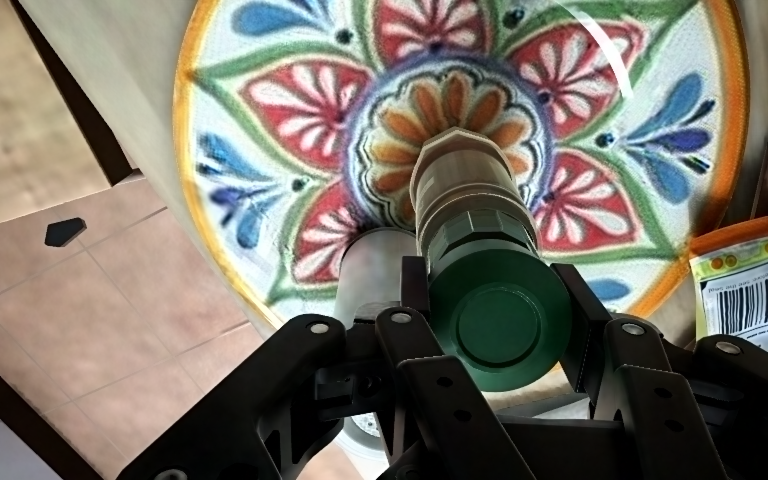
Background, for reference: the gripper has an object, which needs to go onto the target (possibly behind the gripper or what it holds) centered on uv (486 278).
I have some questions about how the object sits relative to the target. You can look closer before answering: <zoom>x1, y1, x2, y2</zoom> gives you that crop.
<zoom>380, 200, 600, 420</zoom>
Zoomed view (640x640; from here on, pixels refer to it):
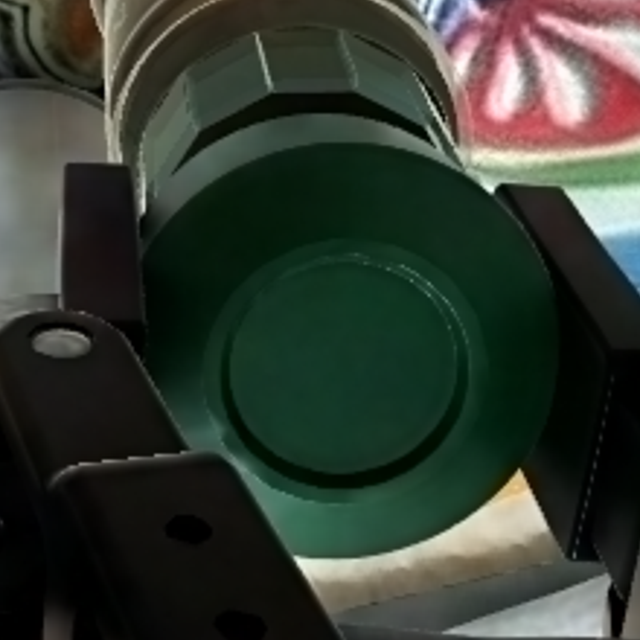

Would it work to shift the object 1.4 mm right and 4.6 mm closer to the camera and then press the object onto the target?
Not yet. Swing the object's rear end 3.5 deg left and 12.2 deg farther from the camera, pivoting on its leading end. Then make that move, and slide it straight on.
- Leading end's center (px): (314, 304)
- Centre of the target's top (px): (308, 229)
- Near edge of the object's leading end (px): (263, 120)
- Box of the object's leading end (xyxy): [117, 113, 513, 486]
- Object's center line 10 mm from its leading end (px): (329, 340)
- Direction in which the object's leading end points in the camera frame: [0.04, -0.22, 0.97]
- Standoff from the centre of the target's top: 7.1 mm
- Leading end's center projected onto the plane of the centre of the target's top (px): (305, 268)
